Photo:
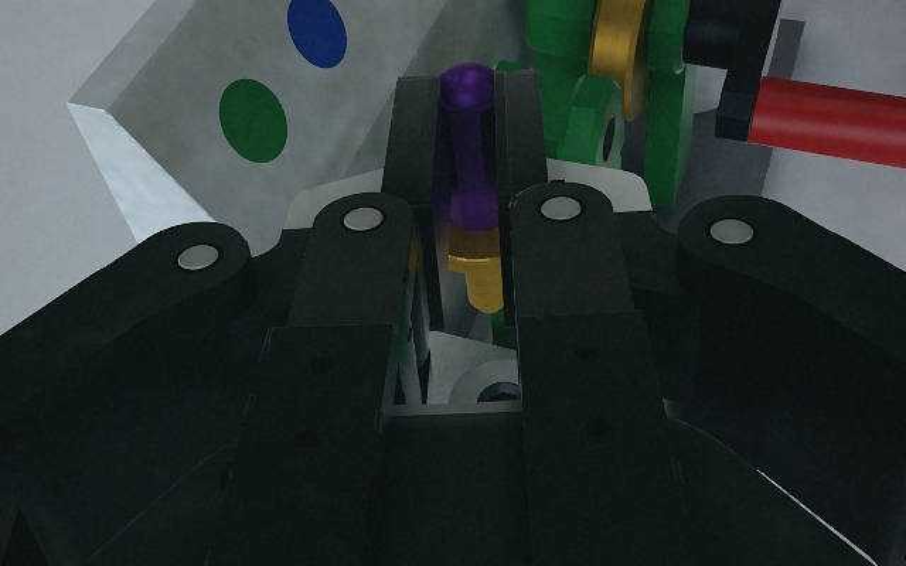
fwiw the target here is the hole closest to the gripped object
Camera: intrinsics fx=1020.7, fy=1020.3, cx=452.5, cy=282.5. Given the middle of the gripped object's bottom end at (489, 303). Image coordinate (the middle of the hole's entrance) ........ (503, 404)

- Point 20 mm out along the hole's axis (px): (498, 354)
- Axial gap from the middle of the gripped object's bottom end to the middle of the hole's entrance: 43.1 mm

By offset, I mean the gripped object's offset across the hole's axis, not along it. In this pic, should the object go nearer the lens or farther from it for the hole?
Farther

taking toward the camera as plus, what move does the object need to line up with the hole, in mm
-4.1 mm
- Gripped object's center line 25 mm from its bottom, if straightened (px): (479, 216)
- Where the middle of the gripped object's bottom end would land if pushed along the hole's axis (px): (503, 420)

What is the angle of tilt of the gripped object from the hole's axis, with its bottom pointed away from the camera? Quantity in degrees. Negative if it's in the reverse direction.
1
